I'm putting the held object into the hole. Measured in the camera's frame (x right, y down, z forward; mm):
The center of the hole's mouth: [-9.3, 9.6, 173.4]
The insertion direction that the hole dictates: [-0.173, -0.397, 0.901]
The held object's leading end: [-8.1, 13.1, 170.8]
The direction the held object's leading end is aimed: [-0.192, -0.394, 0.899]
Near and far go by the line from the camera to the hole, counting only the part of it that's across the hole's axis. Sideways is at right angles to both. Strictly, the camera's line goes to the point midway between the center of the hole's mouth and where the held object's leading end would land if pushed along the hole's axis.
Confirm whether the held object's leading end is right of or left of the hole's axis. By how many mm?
0.1 mm right

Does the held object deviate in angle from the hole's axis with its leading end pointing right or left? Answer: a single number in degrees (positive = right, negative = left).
-1

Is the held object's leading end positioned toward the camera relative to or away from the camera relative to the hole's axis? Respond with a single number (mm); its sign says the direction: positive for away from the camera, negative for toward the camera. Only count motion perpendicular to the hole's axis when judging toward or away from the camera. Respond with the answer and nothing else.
2.2
